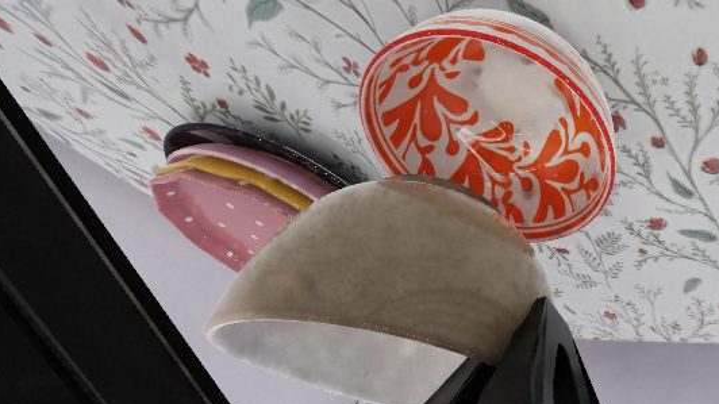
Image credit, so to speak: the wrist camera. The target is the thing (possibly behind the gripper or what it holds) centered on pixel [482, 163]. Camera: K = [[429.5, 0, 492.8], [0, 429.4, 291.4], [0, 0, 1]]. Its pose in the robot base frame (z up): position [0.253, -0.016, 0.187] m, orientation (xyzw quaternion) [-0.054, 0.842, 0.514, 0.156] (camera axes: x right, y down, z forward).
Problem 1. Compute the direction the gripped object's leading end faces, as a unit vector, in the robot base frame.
[0.16, -0.04, -0.99]

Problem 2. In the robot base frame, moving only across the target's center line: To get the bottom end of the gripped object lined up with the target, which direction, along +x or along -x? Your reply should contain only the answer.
-x
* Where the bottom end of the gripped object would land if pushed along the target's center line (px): (467, 159)
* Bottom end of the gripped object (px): (436, 224)
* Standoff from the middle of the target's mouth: 36 mm
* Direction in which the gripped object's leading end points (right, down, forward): [0.16, -0.90, 0.41]

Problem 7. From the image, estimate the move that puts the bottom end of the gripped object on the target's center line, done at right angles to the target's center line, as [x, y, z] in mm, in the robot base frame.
[-6.8, 0.5, 0.0]

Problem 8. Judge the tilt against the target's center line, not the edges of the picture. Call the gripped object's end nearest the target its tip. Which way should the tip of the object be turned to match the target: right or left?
Right

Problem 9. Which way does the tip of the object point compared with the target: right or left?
Left

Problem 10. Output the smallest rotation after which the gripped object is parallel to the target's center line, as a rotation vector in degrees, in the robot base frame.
[2, 9, 0]
